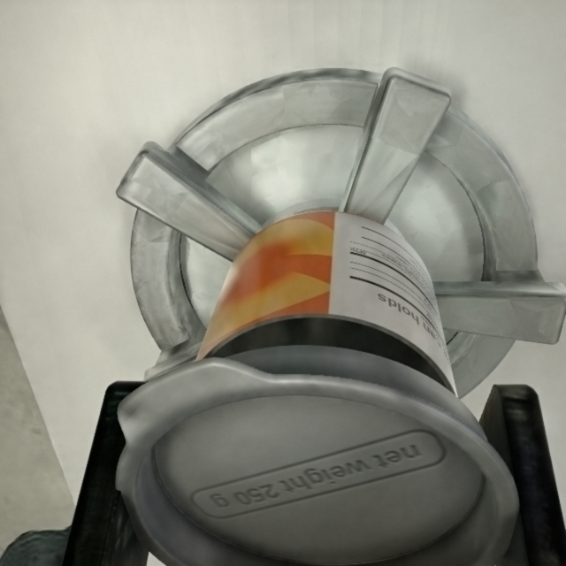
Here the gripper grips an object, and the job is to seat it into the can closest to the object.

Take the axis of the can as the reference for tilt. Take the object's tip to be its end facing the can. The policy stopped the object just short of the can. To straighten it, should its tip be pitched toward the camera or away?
Its tip should be pitched away from the camera.
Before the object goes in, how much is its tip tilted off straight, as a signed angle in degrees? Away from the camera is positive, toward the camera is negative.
-8°
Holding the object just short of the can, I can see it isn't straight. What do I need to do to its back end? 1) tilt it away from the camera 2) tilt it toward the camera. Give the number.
2
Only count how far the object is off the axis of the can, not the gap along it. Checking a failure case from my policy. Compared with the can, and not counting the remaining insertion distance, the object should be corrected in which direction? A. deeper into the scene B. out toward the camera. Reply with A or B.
A
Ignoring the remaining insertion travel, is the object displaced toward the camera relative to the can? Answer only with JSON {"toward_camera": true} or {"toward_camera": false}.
{"toward_camera": true}
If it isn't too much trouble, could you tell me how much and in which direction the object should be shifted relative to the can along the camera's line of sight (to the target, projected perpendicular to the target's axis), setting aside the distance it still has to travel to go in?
17.3 mm away from the camera
